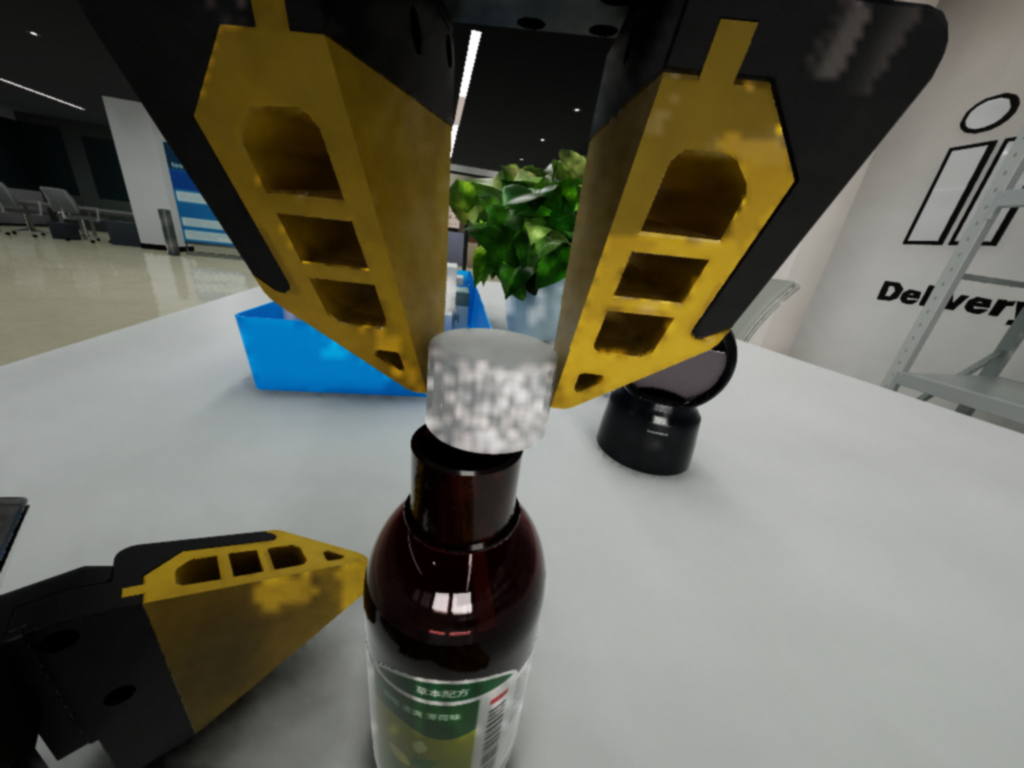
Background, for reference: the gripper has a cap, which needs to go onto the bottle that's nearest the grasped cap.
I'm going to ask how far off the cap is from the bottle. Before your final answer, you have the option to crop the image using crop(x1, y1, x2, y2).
crop(390, 310, 650, 570)
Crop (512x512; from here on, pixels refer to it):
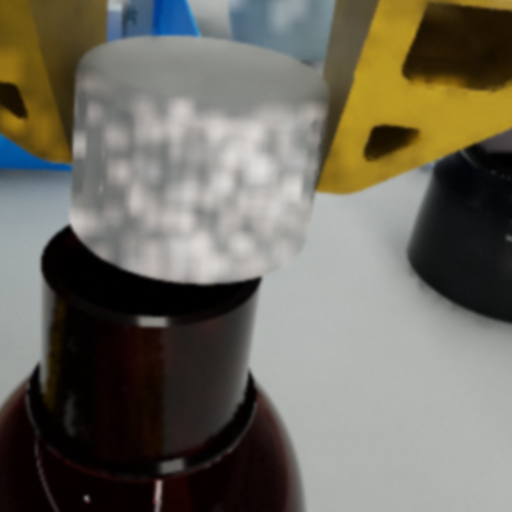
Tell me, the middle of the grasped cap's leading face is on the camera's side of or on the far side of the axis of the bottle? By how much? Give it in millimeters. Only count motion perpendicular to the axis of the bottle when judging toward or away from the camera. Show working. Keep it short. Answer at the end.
Leading end at (191, 216), bottle at (154, 258)
Gap along the axis ≈ 2.1 mm
Pushed straight on, it lands at (189, 231)
Its miss has a component of 29.8 px away from the camera
Scale that way ≈ 4.18 px/mm
Offset = 29.8 / 4.18 = 7.1 mm
So: 7.1 mm to the far side
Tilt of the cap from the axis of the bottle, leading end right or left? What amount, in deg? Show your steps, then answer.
Leading end at (191, 216)
20 mm back along its center line: (206, 64)
If it were straight, that would be at (205, 63)
The difference has a component of 0.8 px right
At about 8.68 px/mm, that's 0.8 / 8.68 = 0.1 mm
Its top leans asin(0.1 / 20) = 0° that way
So: 0°
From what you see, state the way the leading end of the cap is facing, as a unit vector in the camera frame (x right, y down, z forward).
[-0.12, 0.92, 0.38]
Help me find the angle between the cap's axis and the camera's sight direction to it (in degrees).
61
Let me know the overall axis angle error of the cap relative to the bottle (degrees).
1
